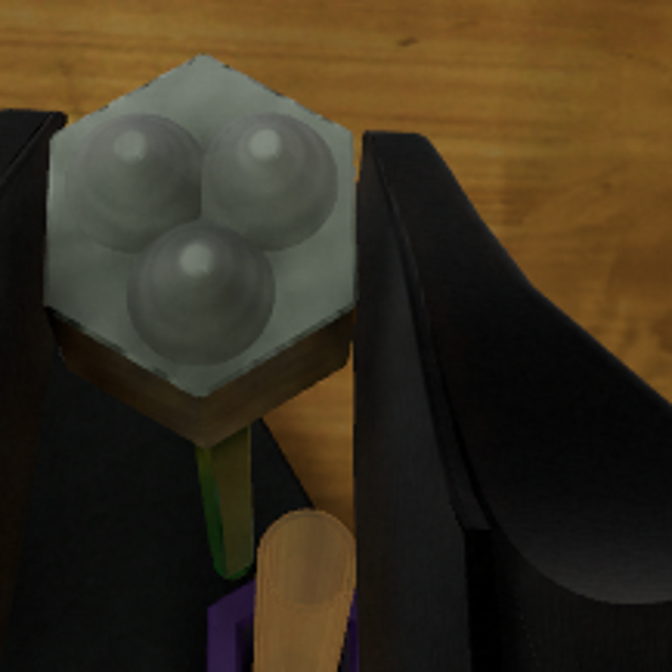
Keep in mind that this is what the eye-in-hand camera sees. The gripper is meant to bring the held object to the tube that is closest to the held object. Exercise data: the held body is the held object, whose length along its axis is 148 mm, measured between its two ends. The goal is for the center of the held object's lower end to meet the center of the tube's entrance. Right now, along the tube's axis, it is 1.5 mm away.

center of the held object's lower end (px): [232, 562]
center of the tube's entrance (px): [307, 560]
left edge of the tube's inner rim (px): [264, 559]
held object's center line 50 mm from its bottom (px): [225, 488]
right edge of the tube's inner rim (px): [350, 560]
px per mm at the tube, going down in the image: 8.3
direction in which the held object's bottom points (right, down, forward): [-0.03, 0.47, 0.88]
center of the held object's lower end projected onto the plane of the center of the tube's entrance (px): [232, 565]
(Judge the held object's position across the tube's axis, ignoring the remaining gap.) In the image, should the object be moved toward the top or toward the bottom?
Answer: Top
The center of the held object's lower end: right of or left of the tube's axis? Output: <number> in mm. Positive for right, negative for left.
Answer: -9.3
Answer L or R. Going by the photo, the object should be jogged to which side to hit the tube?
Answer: R
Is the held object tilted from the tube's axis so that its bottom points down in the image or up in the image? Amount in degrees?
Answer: up, 6.5°
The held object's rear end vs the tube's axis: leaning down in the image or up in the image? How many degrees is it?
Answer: down, 6.5°
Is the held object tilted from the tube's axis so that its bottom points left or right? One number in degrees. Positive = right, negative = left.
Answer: 0.7
